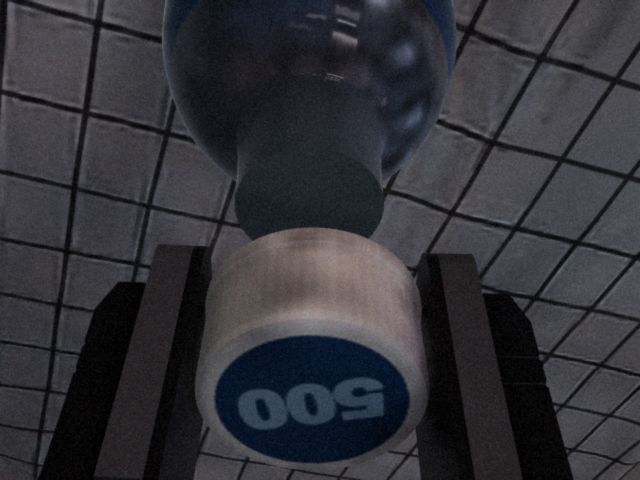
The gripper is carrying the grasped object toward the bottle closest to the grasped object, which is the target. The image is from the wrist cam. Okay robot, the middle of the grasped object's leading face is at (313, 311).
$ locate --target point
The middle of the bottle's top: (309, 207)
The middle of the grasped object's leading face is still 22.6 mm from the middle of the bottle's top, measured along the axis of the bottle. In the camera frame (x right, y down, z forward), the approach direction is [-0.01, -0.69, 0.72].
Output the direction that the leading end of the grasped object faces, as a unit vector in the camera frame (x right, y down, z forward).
[0.00, -0.61, 0.79]
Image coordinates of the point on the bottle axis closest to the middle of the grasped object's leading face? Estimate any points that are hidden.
(309, 310)
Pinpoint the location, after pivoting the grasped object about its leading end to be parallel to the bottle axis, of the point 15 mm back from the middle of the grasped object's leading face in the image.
(313, 399)
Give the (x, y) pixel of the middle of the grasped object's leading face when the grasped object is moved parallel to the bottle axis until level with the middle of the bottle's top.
(313, 208)
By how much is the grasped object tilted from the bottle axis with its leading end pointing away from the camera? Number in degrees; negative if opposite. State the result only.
+6
